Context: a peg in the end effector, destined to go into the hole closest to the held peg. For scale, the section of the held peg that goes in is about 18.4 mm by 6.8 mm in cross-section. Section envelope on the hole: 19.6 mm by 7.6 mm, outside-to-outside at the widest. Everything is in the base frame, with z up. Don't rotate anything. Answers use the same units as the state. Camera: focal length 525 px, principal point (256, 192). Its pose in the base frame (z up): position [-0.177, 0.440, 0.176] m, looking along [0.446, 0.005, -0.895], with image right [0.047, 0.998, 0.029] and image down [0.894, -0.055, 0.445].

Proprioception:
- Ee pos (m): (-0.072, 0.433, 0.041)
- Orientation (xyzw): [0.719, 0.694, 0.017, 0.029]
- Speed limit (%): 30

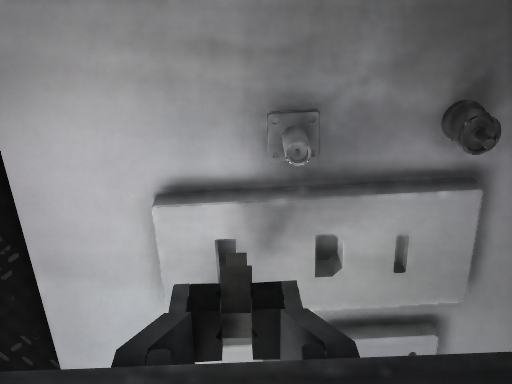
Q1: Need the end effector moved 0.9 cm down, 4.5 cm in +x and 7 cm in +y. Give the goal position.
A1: (-0.027, 0.503, 0.032)
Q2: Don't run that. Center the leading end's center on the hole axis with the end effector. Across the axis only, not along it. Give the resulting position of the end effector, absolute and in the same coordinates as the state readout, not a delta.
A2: (-0.069, 0.429, 0.041)
